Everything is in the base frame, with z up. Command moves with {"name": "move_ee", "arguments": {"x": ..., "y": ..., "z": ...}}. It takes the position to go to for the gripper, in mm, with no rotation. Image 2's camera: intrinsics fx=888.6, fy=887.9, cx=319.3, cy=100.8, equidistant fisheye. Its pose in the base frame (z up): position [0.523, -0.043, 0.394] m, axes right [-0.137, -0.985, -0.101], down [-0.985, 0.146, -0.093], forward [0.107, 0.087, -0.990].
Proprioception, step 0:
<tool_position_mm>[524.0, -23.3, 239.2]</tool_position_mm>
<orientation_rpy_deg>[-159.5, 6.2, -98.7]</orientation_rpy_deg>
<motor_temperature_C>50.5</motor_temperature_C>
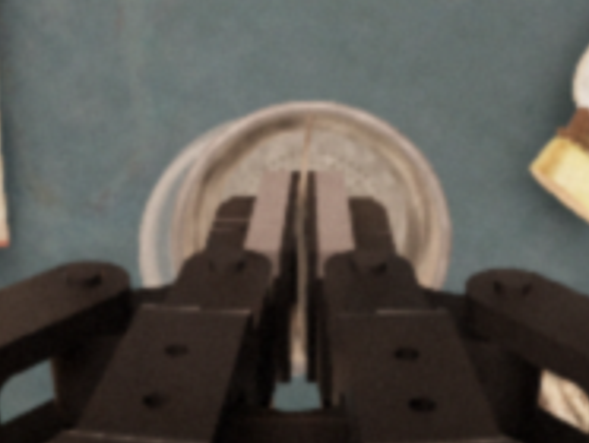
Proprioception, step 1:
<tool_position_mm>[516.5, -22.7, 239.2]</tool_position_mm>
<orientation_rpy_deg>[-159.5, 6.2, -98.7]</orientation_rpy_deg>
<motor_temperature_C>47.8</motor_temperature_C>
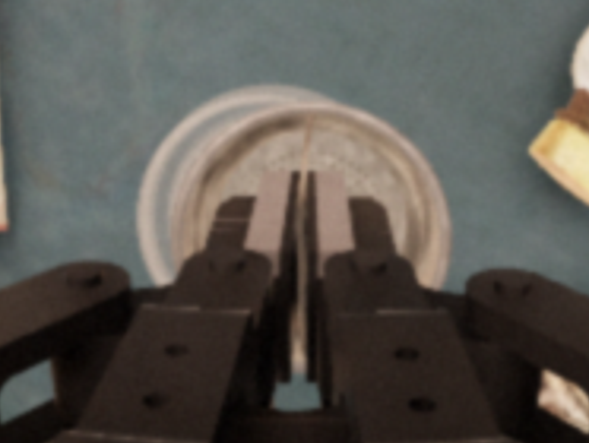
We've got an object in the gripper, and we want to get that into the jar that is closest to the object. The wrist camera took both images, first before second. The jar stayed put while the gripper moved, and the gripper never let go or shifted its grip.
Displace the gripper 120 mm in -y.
{"name": "move_ee", "arguments": {"x": 516.5, "y": -142.7, "z": 239.2}}

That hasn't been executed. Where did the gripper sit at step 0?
[524.0, -23.3, 239.2]
